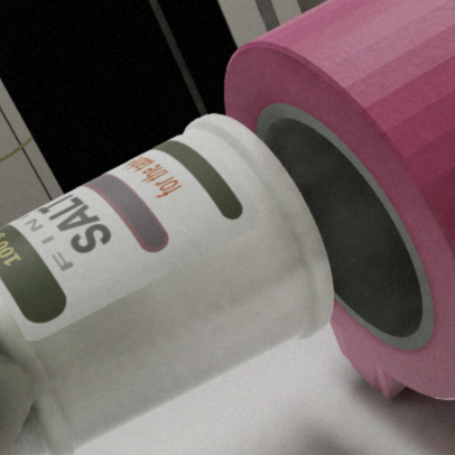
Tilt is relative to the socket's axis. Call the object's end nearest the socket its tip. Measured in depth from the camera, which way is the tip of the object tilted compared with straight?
Away from the camera

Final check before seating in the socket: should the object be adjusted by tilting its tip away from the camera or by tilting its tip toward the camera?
It should be adjusted by tilting its tip 4.2° toward the camera.

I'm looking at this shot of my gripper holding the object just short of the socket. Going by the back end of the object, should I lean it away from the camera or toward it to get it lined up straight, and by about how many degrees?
Away from the camera, 4.2°

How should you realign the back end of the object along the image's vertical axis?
Tilt it down

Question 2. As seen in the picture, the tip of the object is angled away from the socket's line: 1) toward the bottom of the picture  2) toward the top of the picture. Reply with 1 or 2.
1

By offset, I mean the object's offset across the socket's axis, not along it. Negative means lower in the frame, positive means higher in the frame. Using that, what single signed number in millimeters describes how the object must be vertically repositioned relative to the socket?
-8.4 mm

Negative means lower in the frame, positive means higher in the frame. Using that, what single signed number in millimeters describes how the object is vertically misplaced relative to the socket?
+8.4 mm

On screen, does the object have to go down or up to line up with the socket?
Down

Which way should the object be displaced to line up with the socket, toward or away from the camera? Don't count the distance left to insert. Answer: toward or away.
toward

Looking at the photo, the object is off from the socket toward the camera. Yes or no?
No
